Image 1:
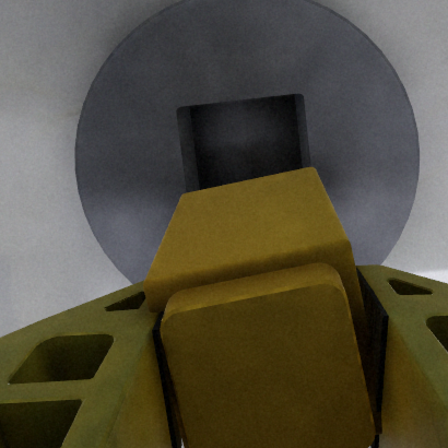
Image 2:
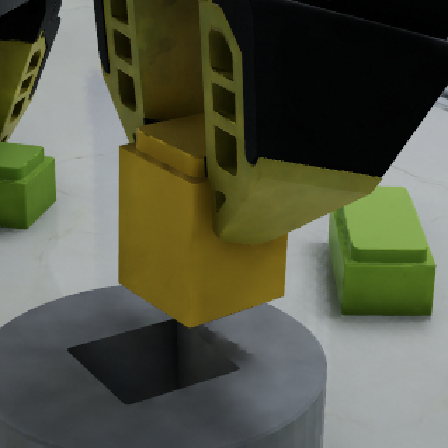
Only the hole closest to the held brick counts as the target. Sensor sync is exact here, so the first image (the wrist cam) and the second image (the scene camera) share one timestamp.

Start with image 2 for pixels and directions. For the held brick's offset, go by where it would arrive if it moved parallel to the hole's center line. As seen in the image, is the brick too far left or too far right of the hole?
Too far right
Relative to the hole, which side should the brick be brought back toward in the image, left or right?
Left
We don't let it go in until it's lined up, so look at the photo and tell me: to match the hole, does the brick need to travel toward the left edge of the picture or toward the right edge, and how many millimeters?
Toward the left edge, 12.6 mm
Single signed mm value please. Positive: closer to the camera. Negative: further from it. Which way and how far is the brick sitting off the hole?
-9.4
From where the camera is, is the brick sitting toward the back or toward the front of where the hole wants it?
back
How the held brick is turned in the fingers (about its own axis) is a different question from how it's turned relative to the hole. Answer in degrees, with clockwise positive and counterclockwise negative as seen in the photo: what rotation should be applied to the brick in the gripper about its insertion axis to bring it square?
+10°
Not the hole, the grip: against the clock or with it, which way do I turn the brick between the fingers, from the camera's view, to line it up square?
with
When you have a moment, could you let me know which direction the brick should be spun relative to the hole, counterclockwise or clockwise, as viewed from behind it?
Clockwise
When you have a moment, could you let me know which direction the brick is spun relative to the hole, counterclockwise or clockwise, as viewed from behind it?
Counterclockwise
